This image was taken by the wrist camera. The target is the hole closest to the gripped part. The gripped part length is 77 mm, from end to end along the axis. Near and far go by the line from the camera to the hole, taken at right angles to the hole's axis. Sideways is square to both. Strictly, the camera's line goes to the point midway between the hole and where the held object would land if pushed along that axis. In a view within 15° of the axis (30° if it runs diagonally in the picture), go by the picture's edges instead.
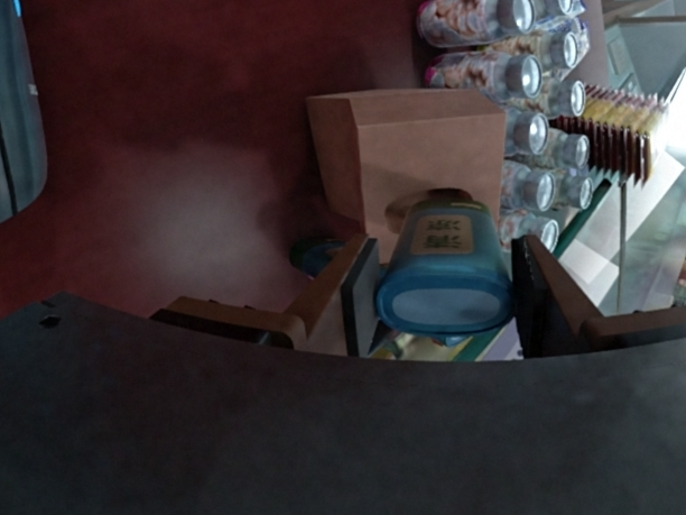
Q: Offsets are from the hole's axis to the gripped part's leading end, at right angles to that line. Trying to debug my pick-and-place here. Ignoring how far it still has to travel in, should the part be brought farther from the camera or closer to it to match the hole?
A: Closer
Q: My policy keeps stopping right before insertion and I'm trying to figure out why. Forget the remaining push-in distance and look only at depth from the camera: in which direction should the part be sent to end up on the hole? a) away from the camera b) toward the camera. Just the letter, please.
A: b
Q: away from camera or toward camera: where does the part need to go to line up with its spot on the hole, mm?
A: toward camera, 4 mm
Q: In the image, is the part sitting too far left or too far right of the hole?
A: Right
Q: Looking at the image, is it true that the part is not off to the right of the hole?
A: No
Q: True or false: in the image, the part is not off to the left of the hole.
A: True
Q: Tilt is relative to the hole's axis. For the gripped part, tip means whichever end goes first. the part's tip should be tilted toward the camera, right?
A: yes
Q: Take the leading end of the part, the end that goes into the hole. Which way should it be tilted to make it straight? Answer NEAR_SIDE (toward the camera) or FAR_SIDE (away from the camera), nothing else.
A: NEAR_SIDE
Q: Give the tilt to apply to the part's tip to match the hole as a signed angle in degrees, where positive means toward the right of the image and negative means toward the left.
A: -10°
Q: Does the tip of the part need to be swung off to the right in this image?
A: No.
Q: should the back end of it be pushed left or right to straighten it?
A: right
